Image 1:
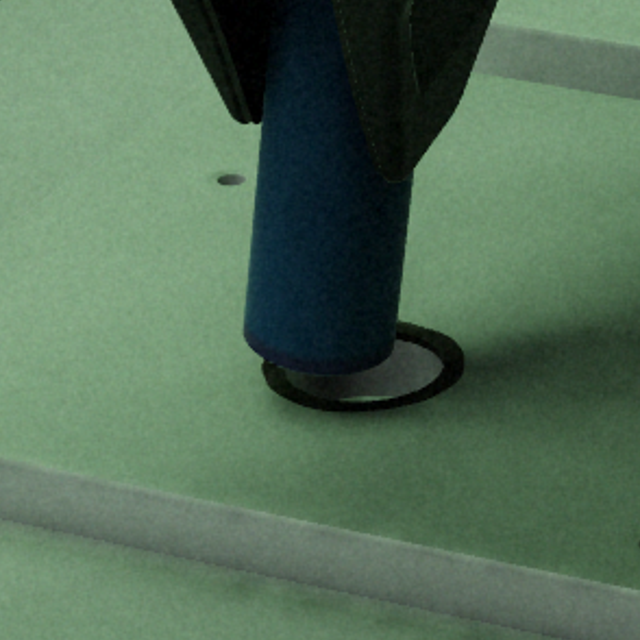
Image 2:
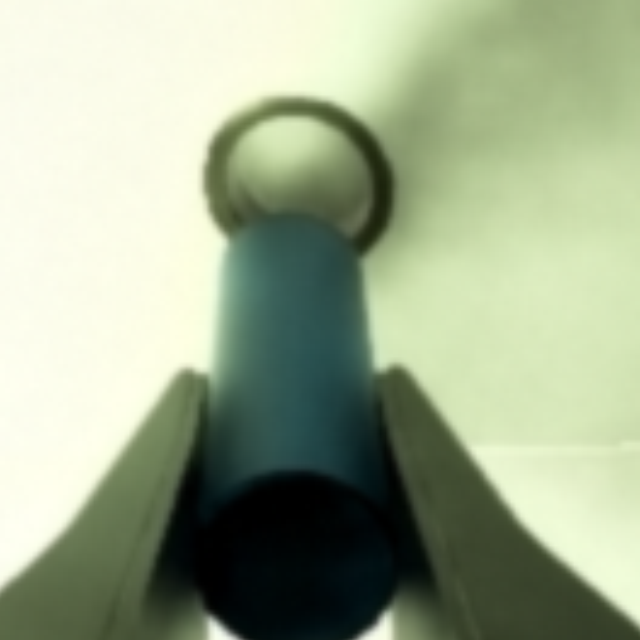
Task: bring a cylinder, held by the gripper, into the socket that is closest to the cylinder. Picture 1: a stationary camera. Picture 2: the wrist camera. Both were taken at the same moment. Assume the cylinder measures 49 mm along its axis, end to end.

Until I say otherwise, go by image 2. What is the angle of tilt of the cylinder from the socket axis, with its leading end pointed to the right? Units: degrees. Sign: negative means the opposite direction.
-8
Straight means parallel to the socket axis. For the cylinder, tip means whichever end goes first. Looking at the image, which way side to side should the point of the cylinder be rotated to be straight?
Right
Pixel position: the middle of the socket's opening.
[298, 187]
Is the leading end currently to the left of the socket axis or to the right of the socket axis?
Right
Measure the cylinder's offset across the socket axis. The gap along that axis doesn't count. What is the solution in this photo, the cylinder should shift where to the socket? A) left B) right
A
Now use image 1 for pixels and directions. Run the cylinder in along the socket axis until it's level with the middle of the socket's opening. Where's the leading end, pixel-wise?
[321, 394]
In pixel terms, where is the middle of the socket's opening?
[364, 365]
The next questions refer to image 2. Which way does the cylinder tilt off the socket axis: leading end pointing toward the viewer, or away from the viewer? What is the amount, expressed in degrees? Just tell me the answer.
Away, 4 deg
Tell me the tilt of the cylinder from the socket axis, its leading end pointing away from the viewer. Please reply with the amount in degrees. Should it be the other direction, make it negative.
4
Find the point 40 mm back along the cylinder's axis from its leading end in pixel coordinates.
[293, 497]
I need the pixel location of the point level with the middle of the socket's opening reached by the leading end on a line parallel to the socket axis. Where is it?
[298, 251]
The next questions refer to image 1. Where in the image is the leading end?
[318, 340]
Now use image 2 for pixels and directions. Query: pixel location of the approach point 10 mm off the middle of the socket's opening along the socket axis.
[284, 226]
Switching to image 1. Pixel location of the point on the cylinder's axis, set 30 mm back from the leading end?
[344, 86]
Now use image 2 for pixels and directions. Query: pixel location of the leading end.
[290, 278]
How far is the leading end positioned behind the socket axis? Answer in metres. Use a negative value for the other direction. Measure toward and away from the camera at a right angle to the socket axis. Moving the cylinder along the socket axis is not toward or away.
0.0075
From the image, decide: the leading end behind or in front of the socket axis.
Behind
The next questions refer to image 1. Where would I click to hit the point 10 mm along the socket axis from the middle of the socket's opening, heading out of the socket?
[359, 281]
